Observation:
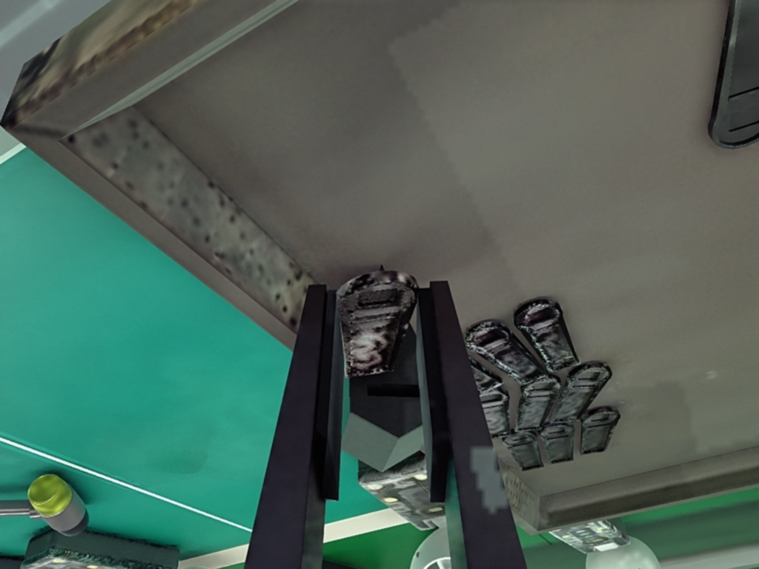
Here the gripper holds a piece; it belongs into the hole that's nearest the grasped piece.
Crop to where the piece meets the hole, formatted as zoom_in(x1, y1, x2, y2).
zoom_in(260, 200, 510, 450)
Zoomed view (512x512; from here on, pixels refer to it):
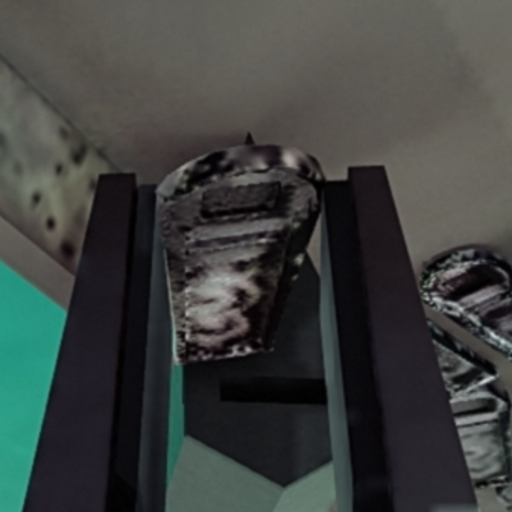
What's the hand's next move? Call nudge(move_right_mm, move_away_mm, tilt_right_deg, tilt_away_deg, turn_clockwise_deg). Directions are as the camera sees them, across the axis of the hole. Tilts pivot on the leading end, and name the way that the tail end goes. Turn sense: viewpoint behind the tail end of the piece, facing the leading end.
nudge(9.2, -1.9, 4, 13, 8)
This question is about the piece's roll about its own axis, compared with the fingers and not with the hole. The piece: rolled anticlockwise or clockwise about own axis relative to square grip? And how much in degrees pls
Anticlockwise, 9°
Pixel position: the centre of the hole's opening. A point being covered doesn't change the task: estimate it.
[274, 389]
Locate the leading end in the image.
[222, 349]
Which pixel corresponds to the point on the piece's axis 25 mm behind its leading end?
[231, 278]
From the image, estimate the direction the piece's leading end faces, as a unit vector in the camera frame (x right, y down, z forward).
[-0.06, 0.50, 0.87]
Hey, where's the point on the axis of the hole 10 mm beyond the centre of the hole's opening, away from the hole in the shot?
[289, 354]
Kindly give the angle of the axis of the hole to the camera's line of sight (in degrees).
32°
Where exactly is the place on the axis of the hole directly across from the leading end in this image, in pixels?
[277, 382]
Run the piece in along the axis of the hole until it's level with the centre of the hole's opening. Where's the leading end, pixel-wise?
[220, 356]
